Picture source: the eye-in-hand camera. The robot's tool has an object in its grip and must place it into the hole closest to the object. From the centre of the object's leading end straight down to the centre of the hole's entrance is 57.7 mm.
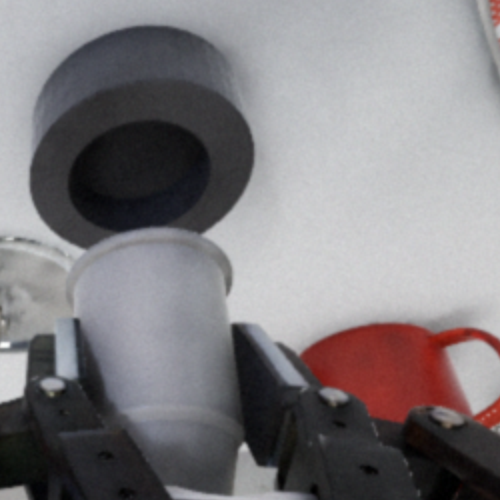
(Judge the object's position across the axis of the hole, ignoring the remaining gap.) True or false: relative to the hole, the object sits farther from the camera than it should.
False
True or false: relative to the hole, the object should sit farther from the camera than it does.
True
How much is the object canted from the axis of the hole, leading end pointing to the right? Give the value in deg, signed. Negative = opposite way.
0
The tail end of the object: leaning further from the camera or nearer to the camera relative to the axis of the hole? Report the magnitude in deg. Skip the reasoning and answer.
1 degree further
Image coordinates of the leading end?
(145, 282)
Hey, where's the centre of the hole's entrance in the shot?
(137, 182)
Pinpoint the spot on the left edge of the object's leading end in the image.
(66, 291)
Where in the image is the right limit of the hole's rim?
(211, 169)
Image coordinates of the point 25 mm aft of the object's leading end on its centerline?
(152, 354)
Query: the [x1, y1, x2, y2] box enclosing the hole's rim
[68, 120, 210, 232]
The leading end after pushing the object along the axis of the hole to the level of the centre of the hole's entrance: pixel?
(133, 152)
